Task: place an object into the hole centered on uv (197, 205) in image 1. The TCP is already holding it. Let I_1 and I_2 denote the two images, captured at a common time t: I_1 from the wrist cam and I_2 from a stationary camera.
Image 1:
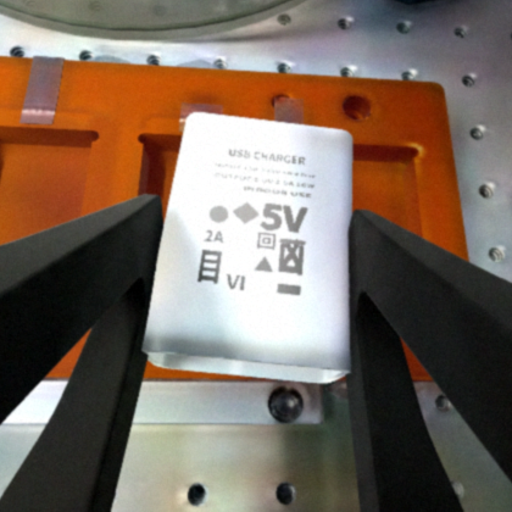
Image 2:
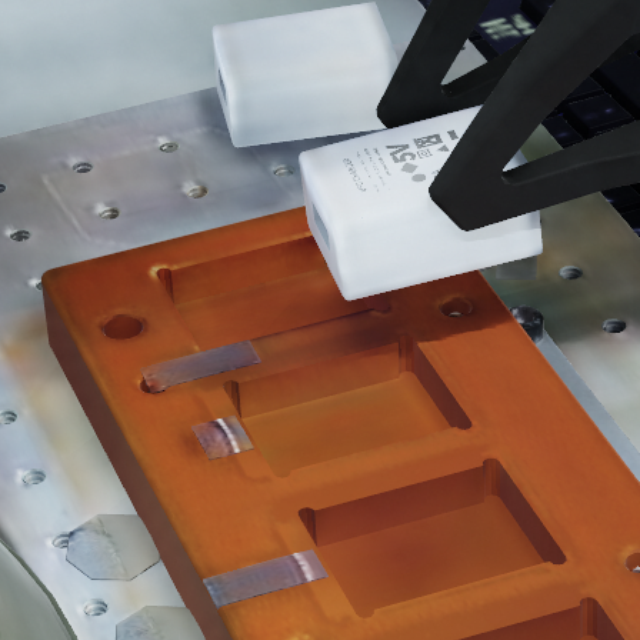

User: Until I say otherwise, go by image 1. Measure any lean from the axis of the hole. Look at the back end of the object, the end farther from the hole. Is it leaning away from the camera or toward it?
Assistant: Away
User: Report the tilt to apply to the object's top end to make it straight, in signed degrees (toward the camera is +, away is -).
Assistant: +3.4°
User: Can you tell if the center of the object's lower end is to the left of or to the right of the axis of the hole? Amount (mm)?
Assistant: 13.3 mm right
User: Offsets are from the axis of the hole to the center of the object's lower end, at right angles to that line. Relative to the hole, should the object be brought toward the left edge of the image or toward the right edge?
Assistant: It should be brought toward the left edge.
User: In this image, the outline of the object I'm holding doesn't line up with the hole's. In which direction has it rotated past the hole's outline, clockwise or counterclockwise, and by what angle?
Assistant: Clockwise, 5.0°.
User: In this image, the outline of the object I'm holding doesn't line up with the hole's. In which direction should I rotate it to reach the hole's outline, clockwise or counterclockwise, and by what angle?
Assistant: Counterclockwise, 5.0°.
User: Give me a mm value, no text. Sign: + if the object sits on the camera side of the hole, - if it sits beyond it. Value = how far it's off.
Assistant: 27.7
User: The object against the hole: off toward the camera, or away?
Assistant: toward the camera
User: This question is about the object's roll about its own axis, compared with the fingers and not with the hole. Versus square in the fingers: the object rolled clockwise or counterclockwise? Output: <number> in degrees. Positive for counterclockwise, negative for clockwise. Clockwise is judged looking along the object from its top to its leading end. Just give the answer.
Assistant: -2.4
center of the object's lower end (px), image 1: (254, 268)
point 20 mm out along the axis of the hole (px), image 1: (191, 173)
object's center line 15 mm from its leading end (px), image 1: (257, 242)
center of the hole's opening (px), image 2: (345, 404)
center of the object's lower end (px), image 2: (422, 242)
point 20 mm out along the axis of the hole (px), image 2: (341, 333)
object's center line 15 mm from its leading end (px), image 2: (417, 188)
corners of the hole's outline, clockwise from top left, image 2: (219, 383), (411, 334), (475, 426), (276, 479)
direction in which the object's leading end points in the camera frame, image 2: [0.15, 0.82, 0.56]
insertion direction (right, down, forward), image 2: [0.09, 0.84, 0.54]
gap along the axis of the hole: 27.2 mm
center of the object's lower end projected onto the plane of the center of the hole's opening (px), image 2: (426, 339)
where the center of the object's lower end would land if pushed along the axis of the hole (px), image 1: (249, 294)
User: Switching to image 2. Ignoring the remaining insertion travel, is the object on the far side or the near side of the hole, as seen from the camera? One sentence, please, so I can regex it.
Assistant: It is on the far side.
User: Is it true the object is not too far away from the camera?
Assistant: No
